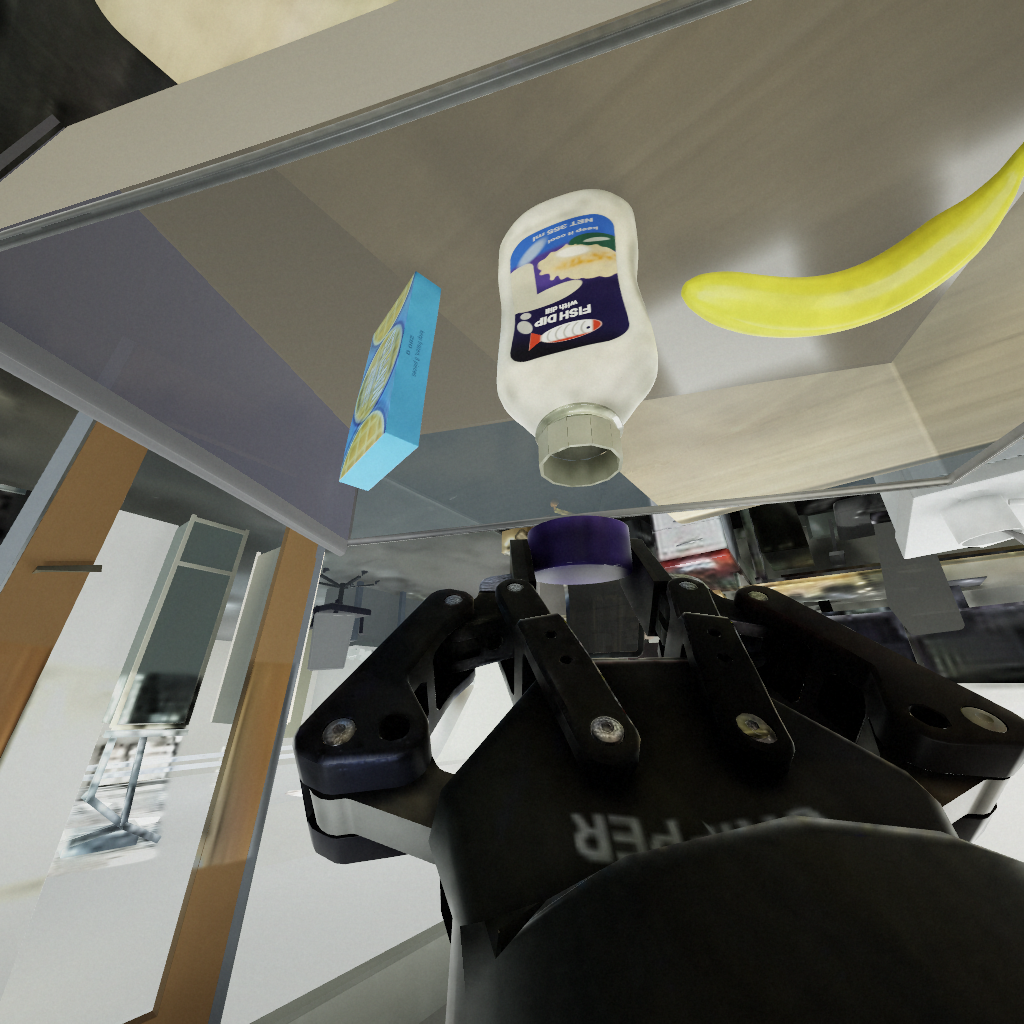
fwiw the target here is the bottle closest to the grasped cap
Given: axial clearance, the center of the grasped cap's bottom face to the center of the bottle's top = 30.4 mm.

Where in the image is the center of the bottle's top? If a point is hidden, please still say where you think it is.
(580, 467)
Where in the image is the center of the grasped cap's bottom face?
(576, 532)
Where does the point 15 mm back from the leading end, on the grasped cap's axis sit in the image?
(579, 568)
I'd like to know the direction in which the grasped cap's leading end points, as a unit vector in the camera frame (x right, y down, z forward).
[-0.02, -0.94, 0.34]
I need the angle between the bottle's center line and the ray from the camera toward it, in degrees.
59°
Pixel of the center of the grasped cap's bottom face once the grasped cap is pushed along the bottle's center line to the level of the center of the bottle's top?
(572, 467)
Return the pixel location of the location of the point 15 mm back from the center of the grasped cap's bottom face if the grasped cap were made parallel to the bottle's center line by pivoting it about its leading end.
(578, 568)
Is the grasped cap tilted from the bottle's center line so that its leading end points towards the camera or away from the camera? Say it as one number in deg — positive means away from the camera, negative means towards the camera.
-5
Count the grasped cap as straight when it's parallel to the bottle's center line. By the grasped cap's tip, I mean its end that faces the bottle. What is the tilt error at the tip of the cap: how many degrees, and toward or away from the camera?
5° toward the camera
